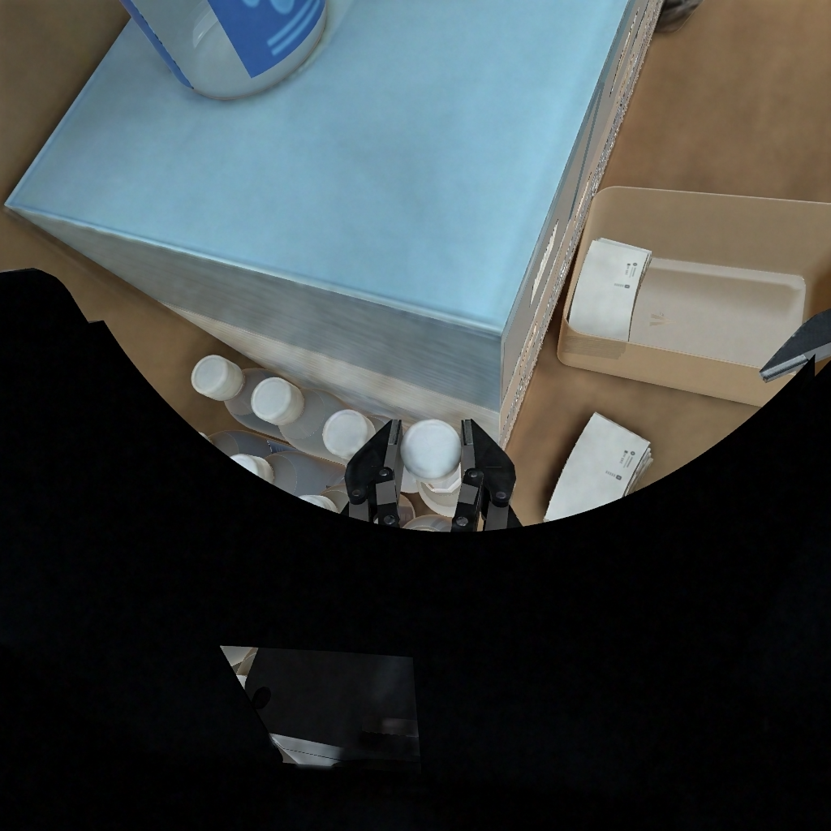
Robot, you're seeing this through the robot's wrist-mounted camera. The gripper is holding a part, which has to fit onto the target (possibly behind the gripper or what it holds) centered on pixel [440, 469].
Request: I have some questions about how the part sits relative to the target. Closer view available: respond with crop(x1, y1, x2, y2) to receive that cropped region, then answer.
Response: crop(380, 400, 490, 510)
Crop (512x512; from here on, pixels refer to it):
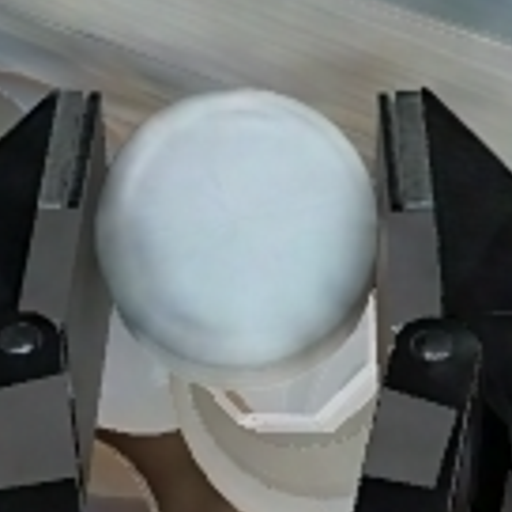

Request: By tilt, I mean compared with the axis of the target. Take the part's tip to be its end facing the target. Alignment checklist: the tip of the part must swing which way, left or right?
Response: right

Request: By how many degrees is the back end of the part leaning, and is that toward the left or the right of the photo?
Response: 8°, toward the right.

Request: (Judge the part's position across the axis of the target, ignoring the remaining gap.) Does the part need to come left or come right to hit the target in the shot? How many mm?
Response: Right, 2 mm

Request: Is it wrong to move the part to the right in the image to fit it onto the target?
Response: No

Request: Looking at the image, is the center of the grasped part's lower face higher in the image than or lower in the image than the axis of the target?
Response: higher

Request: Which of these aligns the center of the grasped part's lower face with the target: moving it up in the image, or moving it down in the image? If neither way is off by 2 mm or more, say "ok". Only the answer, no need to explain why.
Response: down
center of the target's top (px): (280, 325)
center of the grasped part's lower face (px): (240, 254)
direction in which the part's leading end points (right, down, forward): [0.07, 0.31, 0.95]
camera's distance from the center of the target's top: 21.8 cm

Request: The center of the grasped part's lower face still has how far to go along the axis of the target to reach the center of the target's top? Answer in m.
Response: Unclear when looking along the axis: roughly 0.012 to 0.035 m. A look from the side would settle it.
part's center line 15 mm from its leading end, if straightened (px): (217, 233)
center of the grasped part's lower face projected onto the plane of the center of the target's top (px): (266, 277)
